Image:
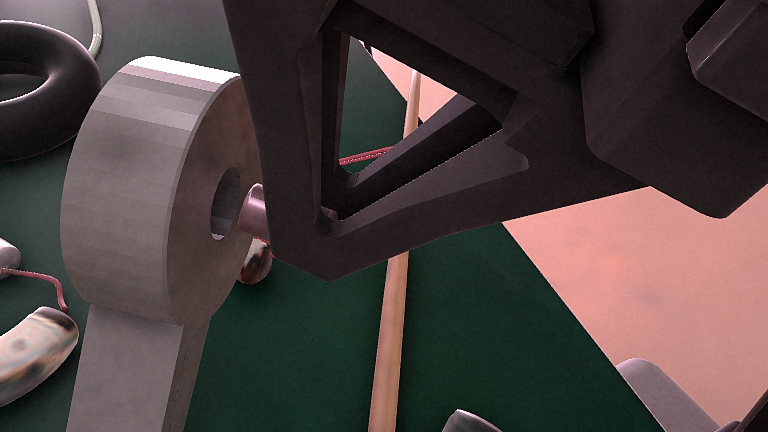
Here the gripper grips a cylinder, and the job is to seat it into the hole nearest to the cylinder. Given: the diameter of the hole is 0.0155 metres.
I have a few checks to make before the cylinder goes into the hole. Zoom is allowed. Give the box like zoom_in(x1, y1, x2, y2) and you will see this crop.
zoom_in(180, 140, 310, 270)
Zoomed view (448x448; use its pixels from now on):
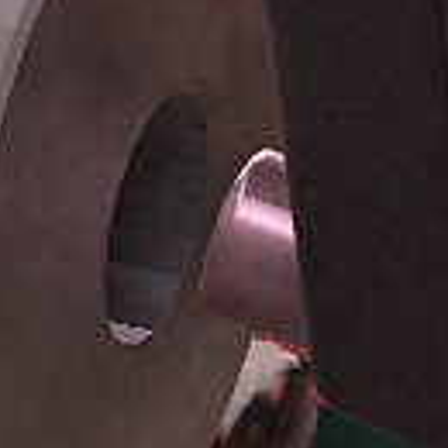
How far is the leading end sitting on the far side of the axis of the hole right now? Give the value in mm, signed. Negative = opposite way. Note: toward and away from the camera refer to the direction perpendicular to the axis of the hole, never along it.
+4.0
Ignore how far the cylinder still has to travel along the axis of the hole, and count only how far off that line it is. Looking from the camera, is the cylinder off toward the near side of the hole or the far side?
Far side
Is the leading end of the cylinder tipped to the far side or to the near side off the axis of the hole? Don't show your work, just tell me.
near side
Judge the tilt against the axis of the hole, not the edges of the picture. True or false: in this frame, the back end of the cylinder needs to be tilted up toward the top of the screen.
True
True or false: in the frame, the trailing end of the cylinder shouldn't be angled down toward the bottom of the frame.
True
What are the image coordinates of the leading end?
(231, 228)
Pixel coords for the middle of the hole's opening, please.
(158, 218)
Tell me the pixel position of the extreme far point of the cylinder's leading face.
(248, 231)
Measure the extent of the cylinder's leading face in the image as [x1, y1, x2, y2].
[196, 146, 265, 311]
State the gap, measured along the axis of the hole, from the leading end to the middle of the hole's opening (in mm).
3.3
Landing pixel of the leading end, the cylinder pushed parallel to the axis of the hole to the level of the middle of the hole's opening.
(181, 217)
